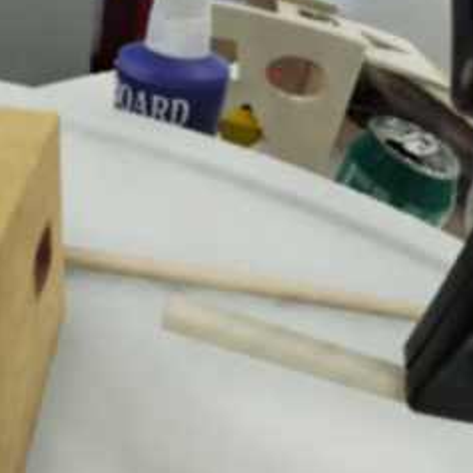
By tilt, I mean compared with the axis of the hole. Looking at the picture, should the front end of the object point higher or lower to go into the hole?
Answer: lower
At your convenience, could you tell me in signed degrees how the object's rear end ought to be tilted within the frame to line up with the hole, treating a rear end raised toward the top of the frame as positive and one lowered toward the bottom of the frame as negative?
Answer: +9°
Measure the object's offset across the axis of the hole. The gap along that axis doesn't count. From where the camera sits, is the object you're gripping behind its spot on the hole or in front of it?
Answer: Behind
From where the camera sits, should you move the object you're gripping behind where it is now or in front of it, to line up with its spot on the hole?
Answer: In front
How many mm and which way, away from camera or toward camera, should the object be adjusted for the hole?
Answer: 5.6 mm toward the camera.
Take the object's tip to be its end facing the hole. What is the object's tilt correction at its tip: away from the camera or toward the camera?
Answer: The tip needs 7° toward the camera.
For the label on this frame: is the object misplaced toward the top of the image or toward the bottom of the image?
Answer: Bottom
